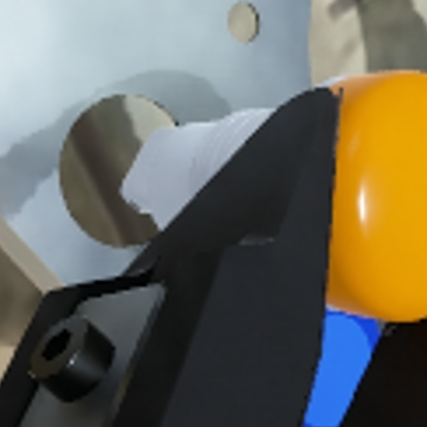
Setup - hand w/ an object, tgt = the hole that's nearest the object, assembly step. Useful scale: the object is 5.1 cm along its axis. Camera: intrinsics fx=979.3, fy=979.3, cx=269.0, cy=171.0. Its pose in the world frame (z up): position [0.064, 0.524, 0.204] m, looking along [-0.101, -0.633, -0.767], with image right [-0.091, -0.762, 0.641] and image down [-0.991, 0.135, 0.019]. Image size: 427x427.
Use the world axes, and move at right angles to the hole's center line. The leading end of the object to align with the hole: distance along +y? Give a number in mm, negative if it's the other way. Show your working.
Move down in the image ≈ -1.8 mm, along [-0.98, 0.18, 0.00]
Move farther from the camera ≈ -5.8 mm, along [-0.18, -0.98, 0.00]
y: -1.8 × 0.18 + -5.8 × -0.98 = 5.4 mm
Answer: 5.4

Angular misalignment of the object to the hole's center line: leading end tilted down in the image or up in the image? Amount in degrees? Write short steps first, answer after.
Leading end at [164, 185]
30 mm back along its center line: [307, 191]
If it were straight, that would be at [304, 193]
The difference has a component of 1.8 px up in the image
At about 8.33 px/mm, that's 1.8 / 8.33 = 0.2 mm
Its back end leans asin(0.2 / 30) = 0° that way
Answer: 0°

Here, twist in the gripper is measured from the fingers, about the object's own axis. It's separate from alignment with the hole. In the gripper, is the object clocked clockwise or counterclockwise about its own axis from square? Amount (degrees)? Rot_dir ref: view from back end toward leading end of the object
Counterclockwise, 10°

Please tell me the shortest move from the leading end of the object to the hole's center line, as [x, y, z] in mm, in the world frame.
[2.9, 5.4, 0.0]

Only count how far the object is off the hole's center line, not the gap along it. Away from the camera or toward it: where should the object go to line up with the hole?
Toward it

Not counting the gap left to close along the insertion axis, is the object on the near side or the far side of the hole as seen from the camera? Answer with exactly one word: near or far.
far

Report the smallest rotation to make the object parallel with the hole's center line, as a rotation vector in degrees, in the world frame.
[-1, 0, 0]

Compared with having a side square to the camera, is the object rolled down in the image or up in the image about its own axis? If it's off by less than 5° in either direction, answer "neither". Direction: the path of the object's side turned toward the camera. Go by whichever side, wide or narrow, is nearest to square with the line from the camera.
Up
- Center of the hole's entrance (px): [128, 171]
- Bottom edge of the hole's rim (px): [124, 248]
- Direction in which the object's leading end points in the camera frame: [-0.66, -0.01, 0.75]

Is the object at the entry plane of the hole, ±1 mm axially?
Yes
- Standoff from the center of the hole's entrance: 0.4 mm
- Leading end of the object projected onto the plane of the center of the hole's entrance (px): [162, 185]
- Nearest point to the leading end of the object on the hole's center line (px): [130, 171]
